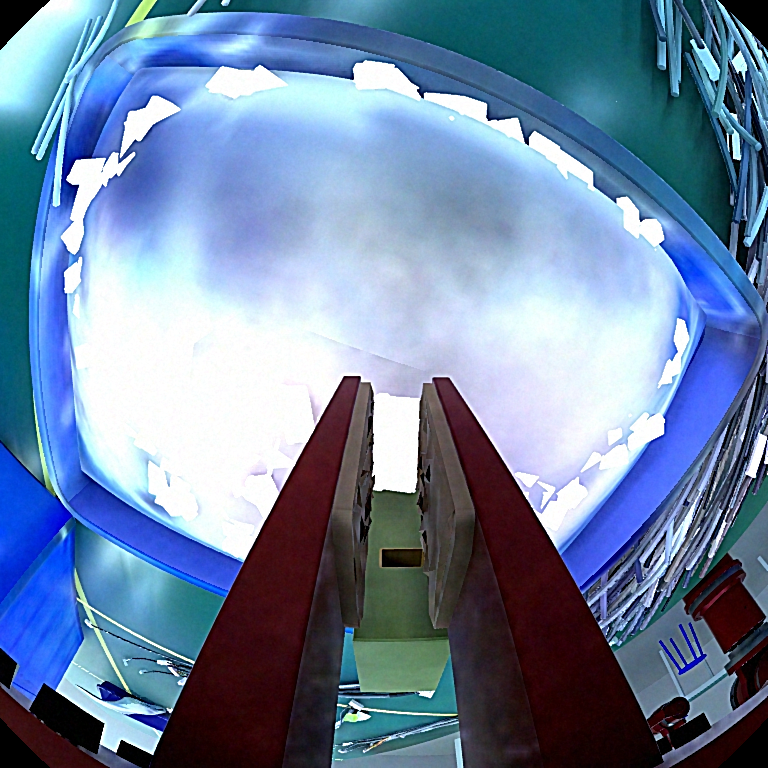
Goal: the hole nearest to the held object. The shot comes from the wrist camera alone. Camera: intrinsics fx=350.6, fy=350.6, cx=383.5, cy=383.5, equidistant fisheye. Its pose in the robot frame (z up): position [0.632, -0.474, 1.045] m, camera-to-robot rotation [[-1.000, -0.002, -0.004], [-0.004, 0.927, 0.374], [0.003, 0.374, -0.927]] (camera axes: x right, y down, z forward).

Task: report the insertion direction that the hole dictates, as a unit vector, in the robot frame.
[0.00, 1.00, 0.00]
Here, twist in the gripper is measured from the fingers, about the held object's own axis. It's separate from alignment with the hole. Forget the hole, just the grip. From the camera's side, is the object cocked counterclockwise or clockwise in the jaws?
clockwise
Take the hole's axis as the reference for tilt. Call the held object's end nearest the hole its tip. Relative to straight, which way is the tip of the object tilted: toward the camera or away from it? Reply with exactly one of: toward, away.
toward
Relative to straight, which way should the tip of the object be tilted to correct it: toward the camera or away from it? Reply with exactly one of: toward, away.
away
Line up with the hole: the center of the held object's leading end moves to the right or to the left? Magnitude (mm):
Right, 2 mm
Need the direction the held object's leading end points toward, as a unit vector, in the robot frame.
[0.01, 0.98, 0.20]
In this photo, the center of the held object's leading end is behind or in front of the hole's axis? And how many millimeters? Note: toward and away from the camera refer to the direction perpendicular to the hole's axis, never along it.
Behind, 3 mm
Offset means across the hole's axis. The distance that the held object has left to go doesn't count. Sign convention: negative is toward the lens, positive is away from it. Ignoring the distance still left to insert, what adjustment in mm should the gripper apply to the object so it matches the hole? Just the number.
-3
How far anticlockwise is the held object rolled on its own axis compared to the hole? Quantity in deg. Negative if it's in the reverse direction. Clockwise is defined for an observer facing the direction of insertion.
-17
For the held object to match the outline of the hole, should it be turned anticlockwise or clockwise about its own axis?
Anticlockwise
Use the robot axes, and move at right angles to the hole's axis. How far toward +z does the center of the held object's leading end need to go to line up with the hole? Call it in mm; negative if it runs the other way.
3
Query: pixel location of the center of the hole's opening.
(402,557)
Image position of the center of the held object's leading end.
(395,488)
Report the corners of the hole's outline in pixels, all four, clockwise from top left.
(381,549), (423,548), (425,566), (381,567)
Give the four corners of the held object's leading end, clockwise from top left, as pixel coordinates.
(378,480), (419,486), (414,496), (371,490)
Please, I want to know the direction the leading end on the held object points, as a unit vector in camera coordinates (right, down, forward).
[-0.01, 0.98, 0.18]
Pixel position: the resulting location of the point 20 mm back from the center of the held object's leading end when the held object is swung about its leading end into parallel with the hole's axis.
(397,406)
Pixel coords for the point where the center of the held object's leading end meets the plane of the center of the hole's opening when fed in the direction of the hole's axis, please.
(393,548)
